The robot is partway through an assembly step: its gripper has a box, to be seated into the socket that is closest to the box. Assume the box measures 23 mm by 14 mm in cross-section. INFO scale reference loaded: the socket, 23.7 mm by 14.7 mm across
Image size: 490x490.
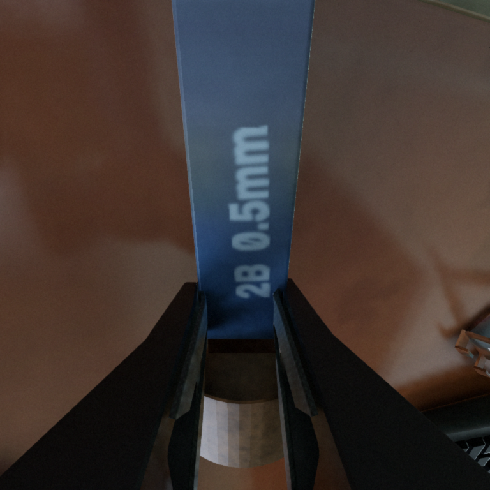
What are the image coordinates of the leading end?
(242, 320)
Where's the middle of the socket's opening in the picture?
(243, 335)
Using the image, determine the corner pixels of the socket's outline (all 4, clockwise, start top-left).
(206, 318), (280, 318), (284, 352), (204, 353)
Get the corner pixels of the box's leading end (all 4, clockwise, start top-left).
(206, 302), (279, 303), (281, 340), (202, 339)
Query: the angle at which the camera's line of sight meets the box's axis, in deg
37°
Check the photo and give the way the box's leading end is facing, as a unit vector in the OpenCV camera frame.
[-0.01, 0.72, 0.70]
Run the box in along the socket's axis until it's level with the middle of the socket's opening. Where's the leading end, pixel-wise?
(242, 335)
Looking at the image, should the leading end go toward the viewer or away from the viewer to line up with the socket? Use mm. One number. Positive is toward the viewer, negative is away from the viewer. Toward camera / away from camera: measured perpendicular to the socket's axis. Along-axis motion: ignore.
-0.2
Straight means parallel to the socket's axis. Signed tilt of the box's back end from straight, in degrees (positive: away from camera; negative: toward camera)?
-9°
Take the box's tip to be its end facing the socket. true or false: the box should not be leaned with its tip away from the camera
true
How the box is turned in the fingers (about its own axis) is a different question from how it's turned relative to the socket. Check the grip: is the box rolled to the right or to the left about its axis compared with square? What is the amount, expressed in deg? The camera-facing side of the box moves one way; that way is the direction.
left, 1°
